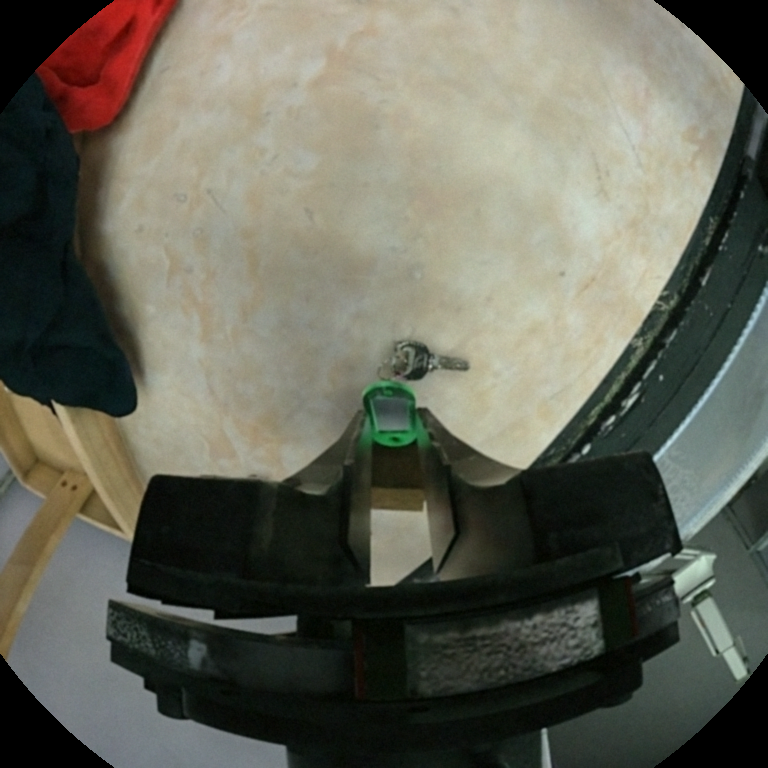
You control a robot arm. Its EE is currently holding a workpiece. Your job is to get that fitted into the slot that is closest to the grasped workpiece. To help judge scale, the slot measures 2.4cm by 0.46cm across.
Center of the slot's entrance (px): (395, 440)
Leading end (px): (395, 443)
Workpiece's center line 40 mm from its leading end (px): (388, 397)
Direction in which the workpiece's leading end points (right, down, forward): [0.10, 0.63, 0.77]
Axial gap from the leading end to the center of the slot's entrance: 12 mm
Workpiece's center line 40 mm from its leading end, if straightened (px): (391, 396)
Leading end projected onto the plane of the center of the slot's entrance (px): (396, 454)
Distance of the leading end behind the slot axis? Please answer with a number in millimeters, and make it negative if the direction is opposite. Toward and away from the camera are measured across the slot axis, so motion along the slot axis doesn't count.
-9
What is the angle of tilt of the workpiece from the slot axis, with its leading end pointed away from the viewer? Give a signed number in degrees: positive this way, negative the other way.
1
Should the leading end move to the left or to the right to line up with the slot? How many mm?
0 mm
